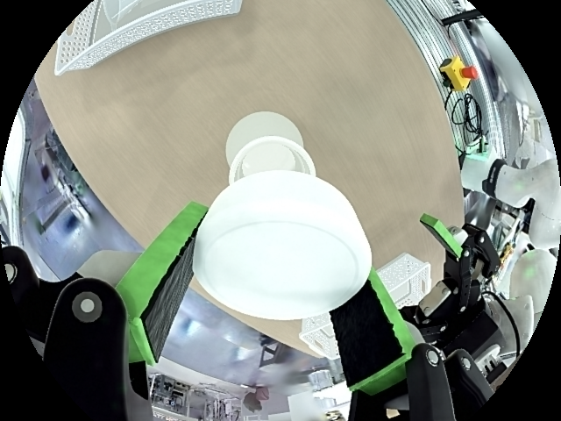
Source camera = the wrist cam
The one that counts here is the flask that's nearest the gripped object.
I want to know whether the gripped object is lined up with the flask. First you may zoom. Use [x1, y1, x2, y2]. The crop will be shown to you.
[150, 50, 390, 290]
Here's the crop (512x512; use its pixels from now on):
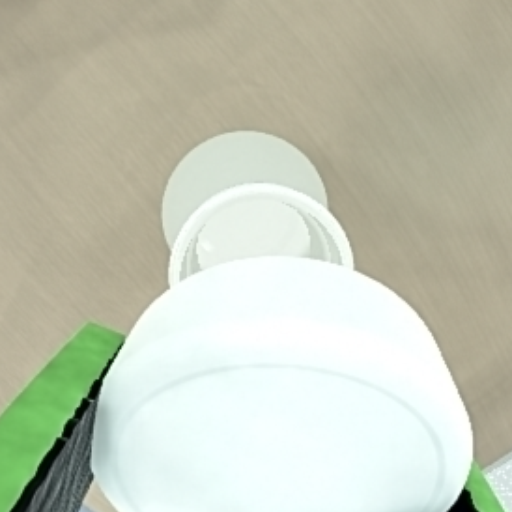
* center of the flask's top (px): (262, 281)
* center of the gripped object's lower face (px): (280, 407)
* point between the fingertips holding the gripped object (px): (270, 435)
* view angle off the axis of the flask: 16.3°
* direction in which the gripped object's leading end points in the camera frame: [0.04, -0.55, 0.83]
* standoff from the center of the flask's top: 39.5 mm
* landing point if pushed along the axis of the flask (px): (263, 321)
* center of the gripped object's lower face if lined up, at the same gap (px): (279, 351)
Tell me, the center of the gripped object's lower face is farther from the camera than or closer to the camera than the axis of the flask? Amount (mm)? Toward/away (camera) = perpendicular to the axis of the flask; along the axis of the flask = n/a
10.2 mm farther
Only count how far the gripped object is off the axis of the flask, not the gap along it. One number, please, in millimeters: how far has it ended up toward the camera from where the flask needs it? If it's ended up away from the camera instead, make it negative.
-10.2 mm
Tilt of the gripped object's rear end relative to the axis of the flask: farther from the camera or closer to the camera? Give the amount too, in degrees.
7.8° farther
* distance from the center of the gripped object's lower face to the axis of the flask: 10.4 mm
